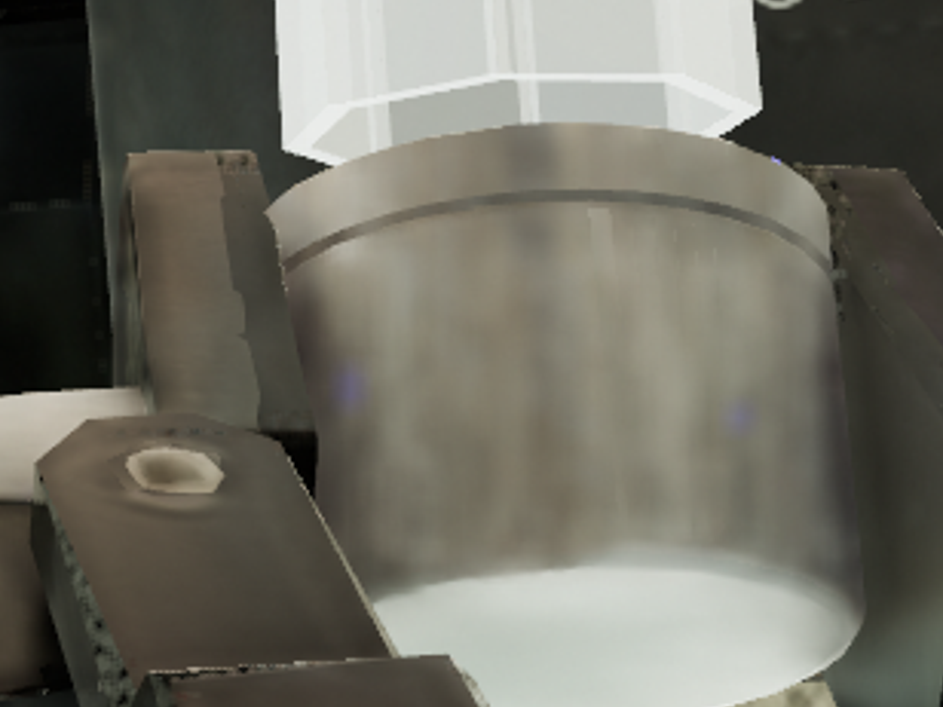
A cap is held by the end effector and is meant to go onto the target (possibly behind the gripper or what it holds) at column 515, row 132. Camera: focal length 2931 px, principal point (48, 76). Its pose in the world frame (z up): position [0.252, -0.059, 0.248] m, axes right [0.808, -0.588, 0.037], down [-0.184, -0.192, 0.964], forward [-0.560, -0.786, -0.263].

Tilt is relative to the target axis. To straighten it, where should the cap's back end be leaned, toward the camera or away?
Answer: It should be leaned away from the camera.

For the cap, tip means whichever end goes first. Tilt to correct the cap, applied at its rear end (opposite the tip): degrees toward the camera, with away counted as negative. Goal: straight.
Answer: -13°

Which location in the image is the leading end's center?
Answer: (529, 242)

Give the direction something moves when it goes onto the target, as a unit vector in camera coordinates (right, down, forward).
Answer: [-0.04, -0.96, 0.26]

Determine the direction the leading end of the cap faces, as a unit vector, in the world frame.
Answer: [-0.10, -0.21, -0.97]

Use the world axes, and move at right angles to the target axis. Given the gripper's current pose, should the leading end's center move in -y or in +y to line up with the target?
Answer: -y

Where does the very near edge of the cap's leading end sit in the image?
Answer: (519, 108)

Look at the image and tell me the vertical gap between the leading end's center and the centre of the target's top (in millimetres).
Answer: 6.7 mm

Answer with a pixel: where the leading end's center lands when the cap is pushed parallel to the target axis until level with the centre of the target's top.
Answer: (520, 124)

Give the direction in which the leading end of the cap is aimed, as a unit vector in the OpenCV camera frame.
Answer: [0.00, -0.88, 0.48]

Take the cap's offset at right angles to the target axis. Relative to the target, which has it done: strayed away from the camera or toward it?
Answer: toward

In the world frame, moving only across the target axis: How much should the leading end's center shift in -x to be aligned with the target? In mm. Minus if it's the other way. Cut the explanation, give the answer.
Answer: 1.1

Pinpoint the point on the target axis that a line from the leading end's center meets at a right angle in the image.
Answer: (525, 249)

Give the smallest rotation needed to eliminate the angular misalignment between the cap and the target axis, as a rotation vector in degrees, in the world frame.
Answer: [12, -6, 0]
